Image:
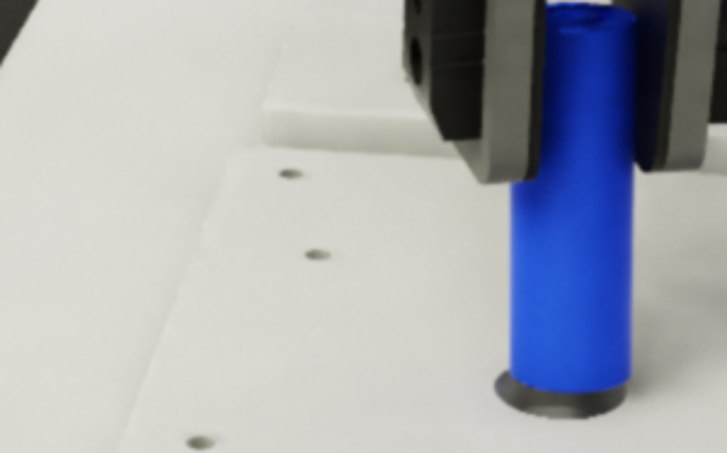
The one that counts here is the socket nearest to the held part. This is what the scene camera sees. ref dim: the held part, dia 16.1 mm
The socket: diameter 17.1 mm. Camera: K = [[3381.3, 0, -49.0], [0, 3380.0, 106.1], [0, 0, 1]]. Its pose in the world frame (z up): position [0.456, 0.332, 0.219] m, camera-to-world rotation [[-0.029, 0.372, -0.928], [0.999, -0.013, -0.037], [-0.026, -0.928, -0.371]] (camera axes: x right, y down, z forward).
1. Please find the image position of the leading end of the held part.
(570, 374)

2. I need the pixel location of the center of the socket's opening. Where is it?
(560, 388)

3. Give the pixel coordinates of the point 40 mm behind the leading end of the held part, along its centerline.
(572, 83)

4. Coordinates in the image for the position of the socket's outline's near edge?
(559, 417)

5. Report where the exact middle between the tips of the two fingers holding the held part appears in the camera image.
(573, 101)

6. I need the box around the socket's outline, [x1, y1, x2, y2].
[495, 360, 626, 418]

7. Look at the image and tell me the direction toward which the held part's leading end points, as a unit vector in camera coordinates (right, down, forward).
[0.04, 0.97, 0.25]

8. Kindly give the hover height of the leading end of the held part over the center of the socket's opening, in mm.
1.5 mm

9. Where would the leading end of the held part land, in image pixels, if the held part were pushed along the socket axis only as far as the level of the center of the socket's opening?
(570, 384)

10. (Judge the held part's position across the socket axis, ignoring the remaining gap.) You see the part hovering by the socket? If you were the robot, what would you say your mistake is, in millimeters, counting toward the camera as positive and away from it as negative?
-1.4 mm

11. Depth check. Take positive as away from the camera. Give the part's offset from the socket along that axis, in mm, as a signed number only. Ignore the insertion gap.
+1.4

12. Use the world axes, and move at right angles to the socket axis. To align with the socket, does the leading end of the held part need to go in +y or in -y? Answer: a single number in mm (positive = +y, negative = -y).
-1.4

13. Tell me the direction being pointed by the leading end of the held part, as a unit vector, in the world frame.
[0.13, 0.02, -0.99]

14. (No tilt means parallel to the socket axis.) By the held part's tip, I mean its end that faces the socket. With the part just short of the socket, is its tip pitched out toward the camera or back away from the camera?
Out toward the camera

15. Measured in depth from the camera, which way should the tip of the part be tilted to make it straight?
Away from the camera

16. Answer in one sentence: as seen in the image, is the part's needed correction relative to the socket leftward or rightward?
Its needed correction is leftward.

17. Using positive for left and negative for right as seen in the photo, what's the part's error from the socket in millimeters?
-1.2 mm

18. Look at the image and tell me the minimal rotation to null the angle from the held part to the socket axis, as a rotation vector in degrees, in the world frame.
[-1, 7, 0]

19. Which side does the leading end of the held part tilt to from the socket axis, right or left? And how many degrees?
right, 2°
